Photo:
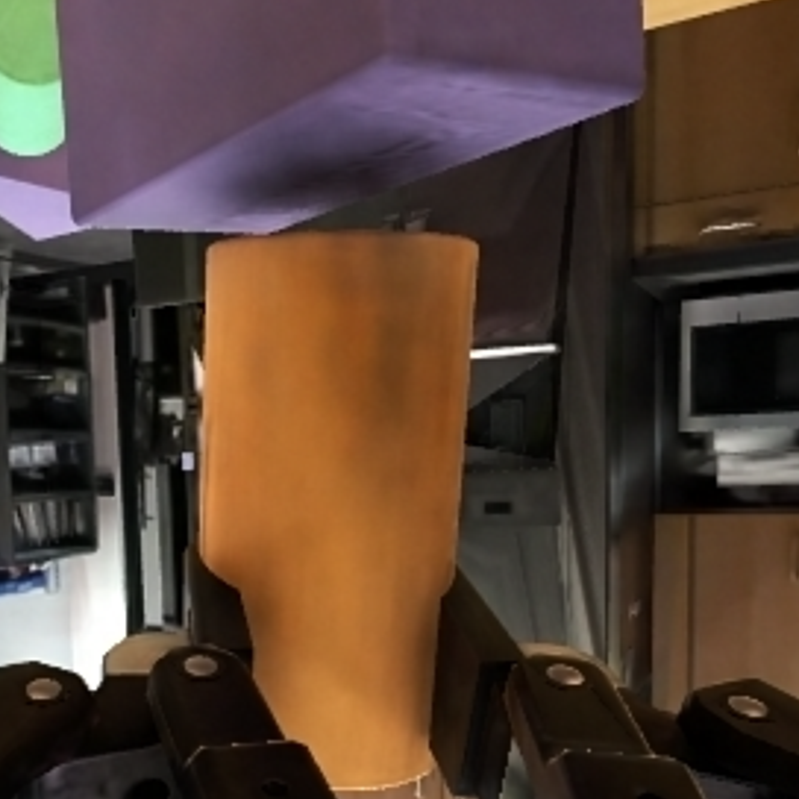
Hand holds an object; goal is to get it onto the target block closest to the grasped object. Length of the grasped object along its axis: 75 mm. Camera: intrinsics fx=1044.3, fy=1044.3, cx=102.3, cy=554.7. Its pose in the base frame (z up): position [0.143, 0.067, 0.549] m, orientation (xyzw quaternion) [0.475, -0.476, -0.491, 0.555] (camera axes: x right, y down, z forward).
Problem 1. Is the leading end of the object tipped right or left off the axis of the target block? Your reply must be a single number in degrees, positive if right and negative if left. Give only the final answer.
5.2
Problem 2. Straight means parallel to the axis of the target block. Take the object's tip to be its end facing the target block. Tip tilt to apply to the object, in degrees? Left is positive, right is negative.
+5.2°
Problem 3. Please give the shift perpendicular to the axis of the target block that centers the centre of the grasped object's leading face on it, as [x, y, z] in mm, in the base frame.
[3.6, 4.9, 0.0]
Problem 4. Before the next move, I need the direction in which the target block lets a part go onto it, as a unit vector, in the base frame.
[0.00, 0.00, -1.00]
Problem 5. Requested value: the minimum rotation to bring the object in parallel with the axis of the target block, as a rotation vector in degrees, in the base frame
[4, 5, 0]
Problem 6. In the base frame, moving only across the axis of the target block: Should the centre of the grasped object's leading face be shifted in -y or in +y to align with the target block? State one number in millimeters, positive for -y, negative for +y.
-4.9
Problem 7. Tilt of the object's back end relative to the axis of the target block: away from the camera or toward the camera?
Away
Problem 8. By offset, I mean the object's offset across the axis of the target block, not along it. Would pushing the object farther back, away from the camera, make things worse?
Yes
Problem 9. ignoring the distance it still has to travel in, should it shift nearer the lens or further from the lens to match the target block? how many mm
nearer the lens, 4.9 mm
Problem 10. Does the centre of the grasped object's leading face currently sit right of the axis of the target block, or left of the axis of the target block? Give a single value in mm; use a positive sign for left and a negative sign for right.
-3.7
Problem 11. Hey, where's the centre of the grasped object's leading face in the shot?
(339, 245)
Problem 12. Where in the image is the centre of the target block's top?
(309, 175)
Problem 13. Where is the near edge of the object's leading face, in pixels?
(339, 229)
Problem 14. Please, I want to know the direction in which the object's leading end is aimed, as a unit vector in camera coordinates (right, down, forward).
[0.01, -0.98, -0.18]
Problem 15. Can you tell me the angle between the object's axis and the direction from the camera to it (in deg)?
84.0
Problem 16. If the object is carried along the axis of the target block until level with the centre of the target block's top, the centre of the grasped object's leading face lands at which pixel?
(336, 180)
